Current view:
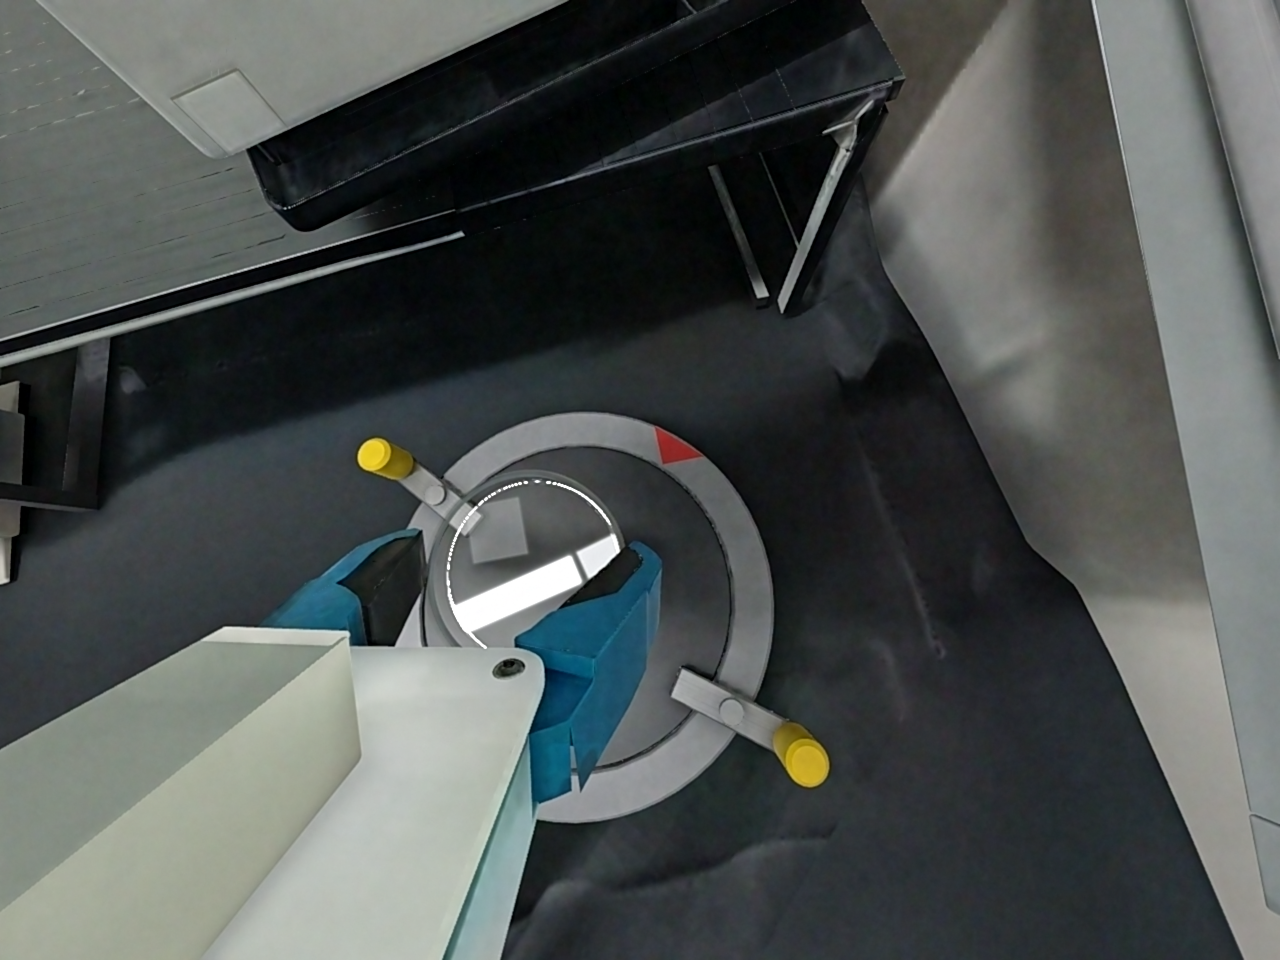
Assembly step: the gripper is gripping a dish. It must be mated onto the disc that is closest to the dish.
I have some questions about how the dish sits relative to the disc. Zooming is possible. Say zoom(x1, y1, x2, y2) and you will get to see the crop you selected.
zoom(220, 300, 880, 960)
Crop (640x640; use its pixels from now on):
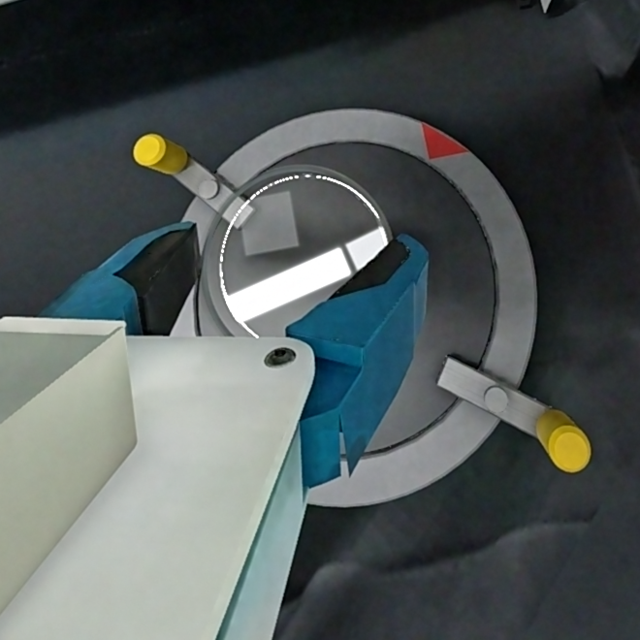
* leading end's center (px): (303, 260)
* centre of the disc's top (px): (344, 284)
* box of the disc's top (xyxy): [196, 142, 495, 455]
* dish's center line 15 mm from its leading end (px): (292, 263)
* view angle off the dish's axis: 20 degrees
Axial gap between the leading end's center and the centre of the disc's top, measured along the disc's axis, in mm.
Can't tell exactly from nearly end-on: probably 23 to 47 mm. A look from the side would help.
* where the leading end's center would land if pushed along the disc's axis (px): (318, 261)
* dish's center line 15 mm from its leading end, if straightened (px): (293, 260)
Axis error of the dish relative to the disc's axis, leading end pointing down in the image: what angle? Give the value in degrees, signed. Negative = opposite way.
-5
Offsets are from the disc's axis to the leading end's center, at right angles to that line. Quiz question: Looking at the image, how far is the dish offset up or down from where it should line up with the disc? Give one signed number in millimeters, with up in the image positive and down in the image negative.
+12.7 mm
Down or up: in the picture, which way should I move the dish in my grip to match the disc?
down
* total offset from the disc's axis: 19.8 mm
